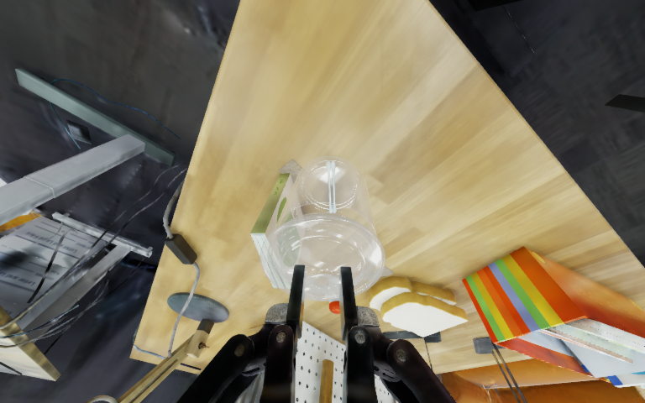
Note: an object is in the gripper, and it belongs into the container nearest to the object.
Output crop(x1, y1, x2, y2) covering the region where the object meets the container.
crop(210, 150, 410, 350)
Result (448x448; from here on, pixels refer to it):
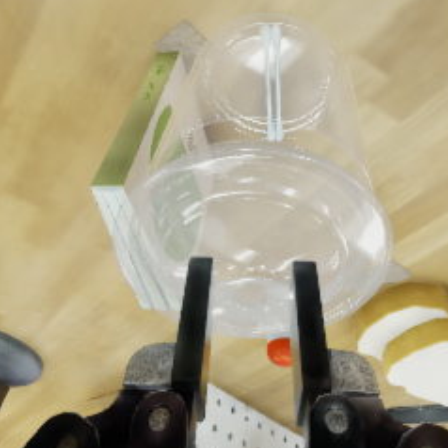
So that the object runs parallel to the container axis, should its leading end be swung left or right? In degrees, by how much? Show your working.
Leading end at (253, 233)
30 mm back along its center line: (251, 309)
If it were straight, that would be at (244, 314)
The difference has a component of 6.0 px right
At about 3.31 px/mm, that's 6.0 / 3.31 = 1.8 mm
Its rear end leans asin(1.8 / 30) = 3° that way, so its leading end points left
Final answer: Right, 3°
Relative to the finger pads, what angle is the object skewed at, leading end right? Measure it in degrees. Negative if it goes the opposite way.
0
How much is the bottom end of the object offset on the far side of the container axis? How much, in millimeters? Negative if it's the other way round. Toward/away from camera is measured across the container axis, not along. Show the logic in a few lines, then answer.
Leading end at (253, 233), container at (258, 205)
Gap along the axis ≈ 17.0 mm
Pushed straight in, it lands at (257, 196)
Its miss has a component of 8.1 px toward the camera
Scale that way ≈ 1.71 px/mm
Offset = 8.1 / 1.71 = 4.7 mm
Final answer: -4.7
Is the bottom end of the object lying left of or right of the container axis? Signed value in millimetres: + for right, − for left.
-1.0
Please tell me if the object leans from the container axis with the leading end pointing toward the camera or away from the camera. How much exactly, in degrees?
Away, 6°
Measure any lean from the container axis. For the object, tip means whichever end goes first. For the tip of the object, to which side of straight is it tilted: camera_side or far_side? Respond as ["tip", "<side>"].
["tip", "far_side"]
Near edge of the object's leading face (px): (261, 137)
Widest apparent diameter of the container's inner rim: 223 px
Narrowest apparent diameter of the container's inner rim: 148 px
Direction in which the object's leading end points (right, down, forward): [0.02, -0.54, 0.84]
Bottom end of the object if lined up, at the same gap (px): (255, 241)
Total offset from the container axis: 4.8 mm
